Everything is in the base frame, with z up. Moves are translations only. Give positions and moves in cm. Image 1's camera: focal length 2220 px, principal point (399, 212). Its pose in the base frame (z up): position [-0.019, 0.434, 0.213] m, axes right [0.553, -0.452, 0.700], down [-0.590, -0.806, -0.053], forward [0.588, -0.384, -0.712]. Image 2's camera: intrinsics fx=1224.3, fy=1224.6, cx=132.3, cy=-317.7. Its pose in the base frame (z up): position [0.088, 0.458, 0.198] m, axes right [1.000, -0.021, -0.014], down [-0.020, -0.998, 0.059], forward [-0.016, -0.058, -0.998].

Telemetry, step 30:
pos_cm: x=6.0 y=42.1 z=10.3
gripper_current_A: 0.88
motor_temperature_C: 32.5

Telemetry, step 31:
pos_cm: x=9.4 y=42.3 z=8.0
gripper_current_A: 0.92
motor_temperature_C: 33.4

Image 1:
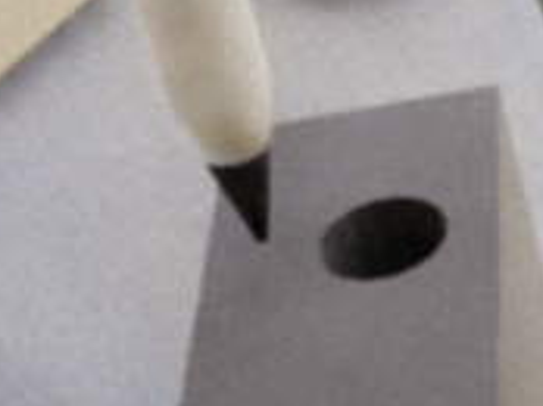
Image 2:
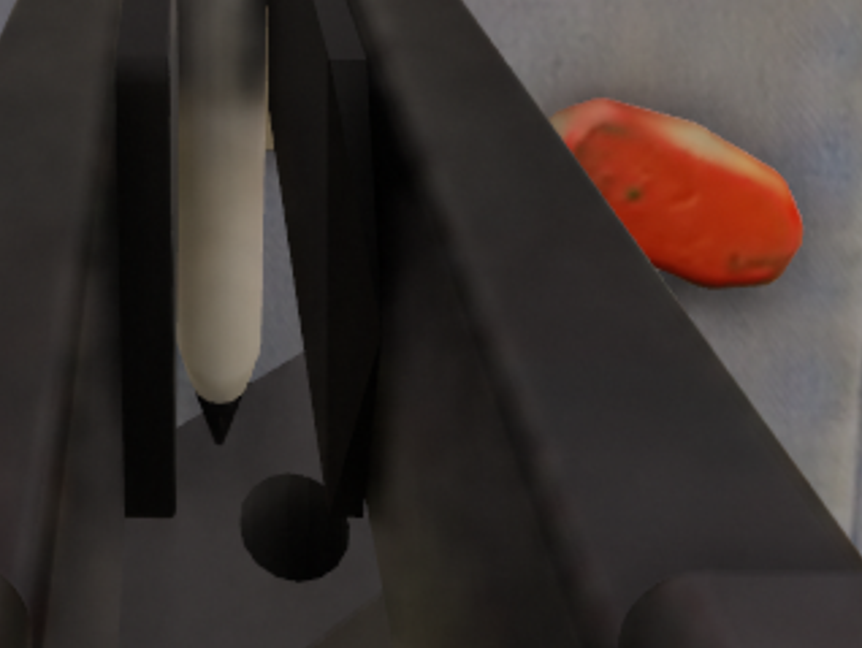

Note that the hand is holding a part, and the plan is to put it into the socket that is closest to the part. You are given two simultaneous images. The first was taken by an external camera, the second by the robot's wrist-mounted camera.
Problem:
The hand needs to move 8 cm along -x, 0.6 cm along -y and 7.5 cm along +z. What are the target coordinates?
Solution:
x=1.4 y=41.7 z=15.5
